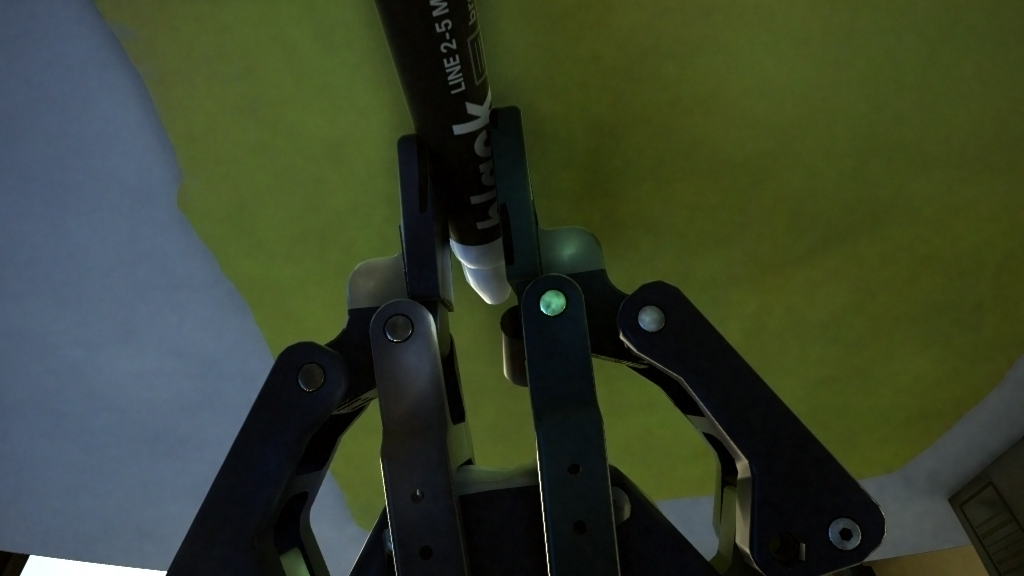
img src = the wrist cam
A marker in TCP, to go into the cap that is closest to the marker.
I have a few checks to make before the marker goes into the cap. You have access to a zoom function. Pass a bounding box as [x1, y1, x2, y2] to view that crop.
[340, 150, 640, 450]
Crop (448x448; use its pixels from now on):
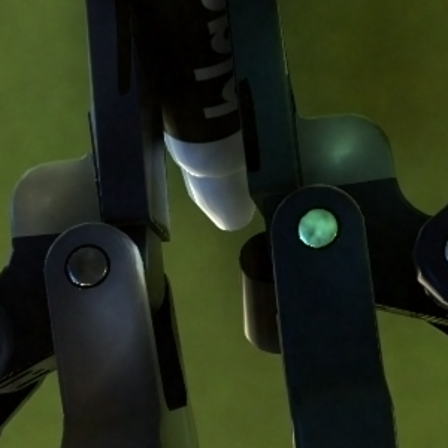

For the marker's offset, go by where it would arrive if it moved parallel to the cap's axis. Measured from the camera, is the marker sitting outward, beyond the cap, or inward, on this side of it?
Inward

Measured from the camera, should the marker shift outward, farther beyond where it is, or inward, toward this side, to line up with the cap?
Outward

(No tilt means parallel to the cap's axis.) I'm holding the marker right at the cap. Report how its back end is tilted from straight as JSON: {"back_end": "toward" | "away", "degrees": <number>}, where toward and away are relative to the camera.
{"back_end": "toward", "degrees": 3}

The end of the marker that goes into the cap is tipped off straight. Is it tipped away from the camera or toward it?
away

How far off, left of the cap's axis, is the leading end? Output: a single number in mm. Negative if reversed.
6.9

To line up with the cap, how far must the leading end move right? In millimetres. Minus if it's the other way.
6.9

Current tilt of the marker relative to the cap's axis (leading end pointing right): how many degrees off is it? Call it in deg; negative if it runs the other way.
2
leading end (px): (233, 214)
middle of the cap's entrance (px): (273, 256)
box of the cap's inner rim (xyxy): [239, 230, 308, 282]
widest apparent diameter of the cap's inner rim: 68 px
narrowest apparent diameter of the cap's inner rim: 52 px
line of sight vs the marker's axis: 41°
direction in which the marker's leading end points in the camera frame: [0.13, 0.65, 0.75]
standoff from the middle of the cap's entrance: 17.8 mm
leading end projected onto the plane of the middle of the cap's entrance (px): (243, 272)
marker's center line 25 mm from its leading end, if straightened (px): (215, 117)
